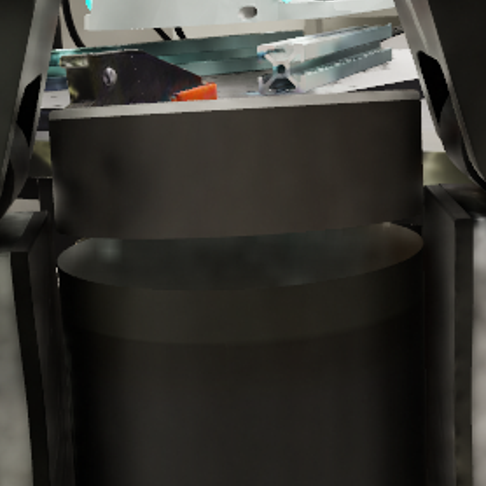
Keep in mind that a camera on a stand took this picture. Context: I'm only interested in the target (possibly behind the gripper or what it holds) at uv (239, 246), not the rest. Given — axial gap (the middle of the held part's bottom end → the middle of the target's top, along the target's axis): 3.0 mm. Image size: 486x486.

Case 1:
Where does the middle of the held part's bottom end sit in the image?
x=239, y=218
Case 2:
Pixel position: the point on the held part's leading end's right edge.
x=422, y=209
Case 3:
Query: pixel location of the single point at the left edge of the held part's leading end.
x=57, y=228
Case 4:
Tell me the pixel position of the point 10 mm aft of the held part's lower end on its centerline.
x=234, y=127
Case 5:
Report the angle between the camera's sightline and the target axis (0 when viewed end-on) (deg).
78°
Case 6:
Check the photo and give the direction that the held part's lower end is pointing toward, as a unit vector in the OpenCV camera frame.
[0.06, 0.99, 0.14]
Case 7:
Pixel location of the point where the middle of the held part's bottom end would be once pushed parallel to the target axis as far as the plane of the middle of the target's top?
x=240, y=245
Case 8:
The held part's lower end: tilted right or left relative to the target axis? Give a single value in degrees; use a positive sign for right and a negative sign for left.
0
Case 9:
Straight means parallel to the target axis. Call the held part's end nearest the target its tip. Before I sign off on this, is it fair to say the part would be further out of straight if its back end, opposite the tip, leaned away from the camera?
Yes
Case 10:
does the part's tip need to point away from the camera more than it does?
yes
